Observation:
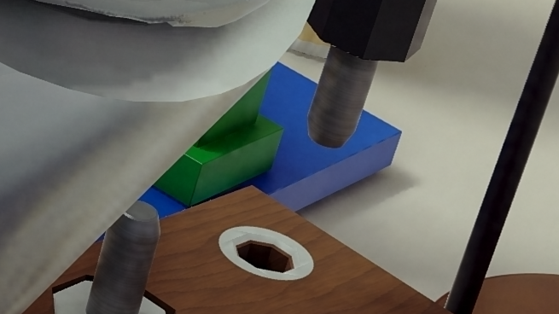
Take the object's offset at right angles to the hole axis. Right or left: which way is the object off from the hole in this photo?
It's off to the right.
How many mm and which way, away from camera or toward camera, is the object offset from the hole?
3 mm toward the camera.
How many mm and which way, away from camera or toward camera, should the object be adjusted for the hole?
3 mm away from the camera.
